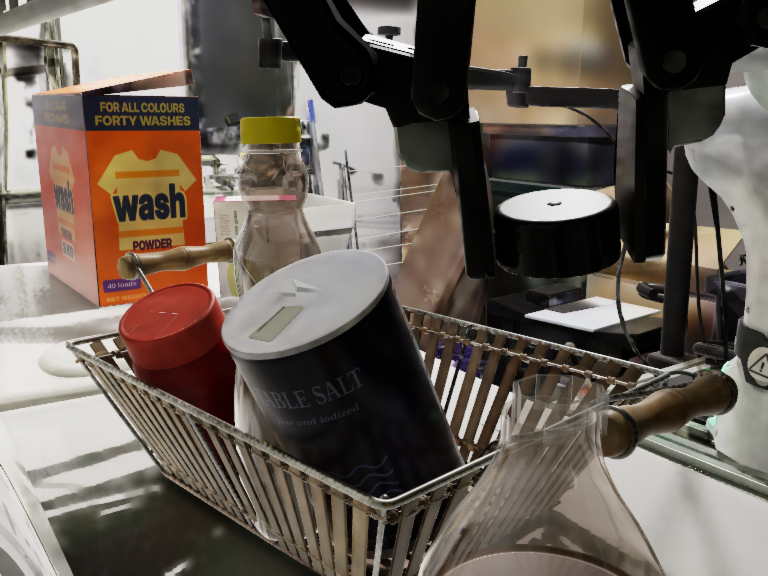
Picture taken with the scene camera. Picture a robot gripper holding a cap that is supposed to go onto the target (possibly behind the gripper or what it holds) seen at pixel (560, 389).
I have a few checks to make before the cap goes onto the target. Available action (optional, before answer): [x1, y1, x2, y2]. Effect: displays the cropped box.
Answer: [350, 130, 710, 490]
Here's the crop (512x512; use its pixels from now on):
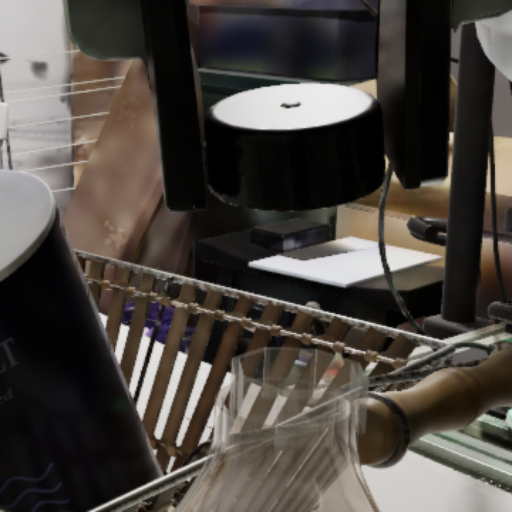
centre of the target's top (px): [298, 368]
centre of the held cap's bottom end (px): [295, 179]
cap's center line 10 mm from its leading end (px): [293, 123]
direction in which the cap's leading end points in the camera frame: [0.12, 0.92, 0.36]
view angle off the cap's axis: 69.8°
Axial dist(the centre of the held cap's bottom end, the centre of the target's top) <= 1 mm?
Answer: no
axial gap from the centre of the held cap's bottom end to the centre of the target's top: 34.9 mm
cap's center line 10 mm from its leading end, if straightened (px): [298, 121]
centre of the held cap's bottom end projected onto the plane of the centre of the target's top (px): [285, 372]
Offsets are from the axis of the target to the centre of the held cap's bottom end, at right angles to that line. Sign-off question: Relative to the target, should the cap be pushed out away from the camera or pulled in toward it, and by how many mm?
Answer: Out away from the camera, 2.4 mm
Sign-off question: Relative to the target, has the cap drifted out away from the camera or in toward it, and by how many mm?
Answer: In toward the camera, 2.4 mm
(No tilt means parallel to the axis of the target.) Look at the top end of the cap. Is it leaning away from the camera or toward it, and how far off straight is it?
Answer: Toward the camera, 10.3 degrees
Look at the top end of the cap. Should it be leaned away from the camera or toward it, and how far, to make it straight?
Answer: Away from the camera, 10.3 degrees
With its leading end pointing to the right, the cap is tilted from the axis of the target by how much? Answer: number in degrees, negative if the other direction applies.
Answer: +4.9
